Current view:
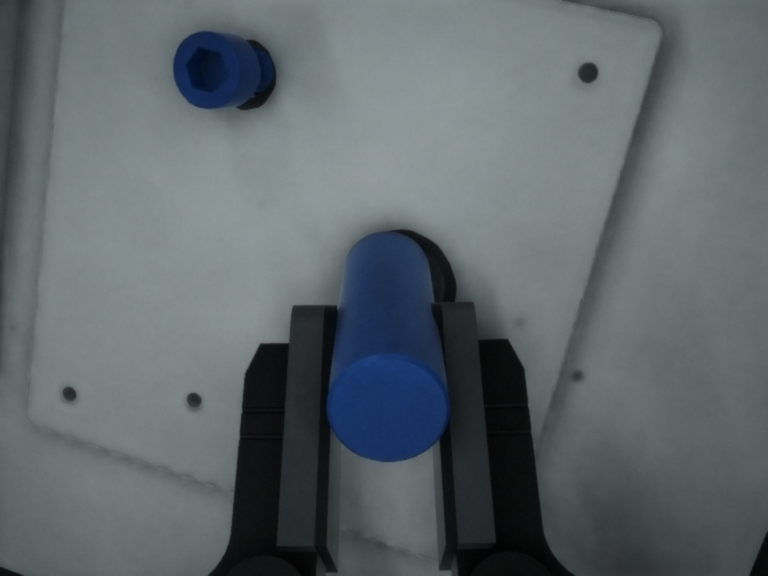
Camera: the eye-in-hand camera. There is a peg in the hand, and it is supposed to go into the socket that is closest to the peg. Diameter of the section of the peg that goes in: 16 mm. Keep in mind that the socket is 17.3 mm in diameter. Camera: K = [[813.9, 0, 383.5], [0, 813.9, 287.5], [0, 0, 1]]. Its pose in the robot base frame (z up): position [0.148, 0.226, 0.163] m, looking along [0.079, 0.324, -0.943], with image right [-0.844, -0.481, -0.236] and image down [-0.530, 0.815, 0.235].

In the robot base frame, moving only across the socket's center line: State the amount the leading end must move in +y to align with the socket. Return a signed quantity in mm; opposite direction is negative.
2.3
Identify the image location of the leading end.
(386, 271)
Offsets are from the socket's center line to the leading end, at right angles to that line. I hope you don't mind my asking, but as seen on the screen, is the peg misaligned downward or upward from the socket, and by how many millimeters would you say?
Upward, 3.5 mm
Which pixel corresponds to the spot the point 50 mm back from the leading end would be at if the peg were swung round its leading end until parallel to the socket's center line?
(295, 355)
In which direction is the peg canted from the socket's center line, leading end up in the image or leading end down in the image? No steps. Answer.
up
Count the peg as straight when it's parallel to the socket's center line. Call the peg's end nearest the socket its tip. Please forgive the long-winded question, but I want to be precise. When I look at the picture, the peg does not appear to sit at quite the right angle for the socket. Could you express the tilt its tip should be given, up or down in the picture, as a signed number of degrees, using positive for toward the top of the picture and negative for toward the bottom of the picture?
-8.1°
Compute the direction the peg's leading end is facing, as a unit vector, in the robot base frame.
[0.27, -0.01, -0.96]
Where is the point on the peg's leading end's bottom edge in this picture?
(386, 310)
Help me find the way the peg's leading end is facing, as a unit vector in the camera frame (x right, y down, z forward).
[0.00, -0.38, 0.93]
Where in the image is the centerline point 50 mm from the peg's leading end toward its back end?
(386, 410)
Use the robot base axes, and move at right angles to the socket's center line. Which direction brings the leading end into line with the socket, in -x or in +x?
-x
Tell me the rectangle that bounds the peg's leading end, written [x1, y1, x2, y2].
[343, 230, 429, 310]
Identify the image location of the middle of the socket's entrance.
(399, 285)
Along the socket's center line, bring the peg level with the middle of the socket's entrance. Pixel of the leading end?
(391, 266)
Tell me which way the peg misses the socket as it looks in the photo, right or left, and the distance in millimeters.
Left, 1.6 millimeters
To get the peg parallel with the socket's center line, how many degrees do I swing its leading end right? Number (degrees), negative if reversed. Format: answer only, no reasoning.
13.3
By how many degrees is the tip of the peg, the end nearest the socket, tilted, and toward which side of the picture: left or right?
13.3° to the left
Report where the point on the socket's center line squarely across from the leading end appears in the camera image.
(394, 290)
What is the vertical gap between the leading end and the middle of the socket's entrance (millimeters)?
4.2 mm
